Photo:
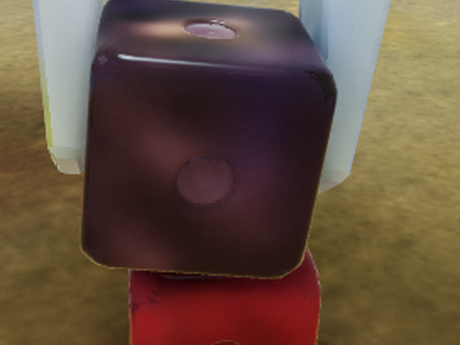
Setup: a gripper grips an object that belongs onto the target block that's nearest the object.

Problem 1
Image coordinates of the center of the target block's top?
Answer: [218, 231]
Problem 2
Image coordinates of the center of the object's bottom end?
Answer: [185, 221]
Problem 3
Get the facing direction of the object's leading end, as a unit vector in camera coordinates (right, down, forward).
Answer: [-0.11, 0.90, 0.43]
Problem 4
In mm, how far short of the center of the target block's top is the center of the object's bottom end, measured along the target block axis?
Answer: 4.6 mm
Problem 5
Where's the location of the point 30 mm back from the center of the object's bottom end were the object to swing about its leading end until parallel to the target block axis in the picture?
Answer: [189, 58]
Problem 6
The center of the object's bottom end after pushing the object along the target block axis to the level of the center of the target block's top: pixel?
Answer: [185, 243]
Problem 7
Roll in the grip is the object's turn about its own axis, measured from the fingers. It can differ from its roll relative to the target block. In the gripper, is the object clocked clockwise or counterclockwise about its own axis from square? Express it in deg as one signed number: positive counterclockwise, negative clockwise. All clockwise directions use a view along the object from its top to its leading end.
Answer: +1
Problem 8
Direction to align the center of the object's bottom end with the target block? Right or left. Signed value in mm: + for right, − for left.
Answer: +5.9
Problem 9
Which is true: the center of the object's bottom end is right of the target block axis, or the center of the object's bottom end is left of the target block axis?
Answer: left
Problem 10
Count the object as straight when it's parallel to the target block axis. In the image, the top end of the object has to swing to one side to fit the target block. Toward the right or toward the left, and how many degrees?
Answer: Toward the left, 5°
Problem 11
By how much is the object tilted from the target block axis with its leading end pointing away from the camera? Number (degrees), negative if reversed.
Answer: +3
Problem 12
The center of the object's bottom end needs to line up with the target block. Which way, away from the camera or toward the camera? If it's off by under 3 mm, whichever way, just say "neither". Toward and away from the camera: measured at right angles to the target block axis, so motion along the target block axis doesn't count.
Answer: away
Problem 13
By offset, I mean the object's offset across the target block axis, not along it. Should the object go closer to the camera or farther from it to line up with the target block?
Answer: Farther
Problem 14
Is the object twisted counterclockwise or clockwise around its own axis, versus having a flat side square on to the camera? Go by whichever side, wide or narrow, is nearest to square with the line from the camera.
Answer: counterclockwise
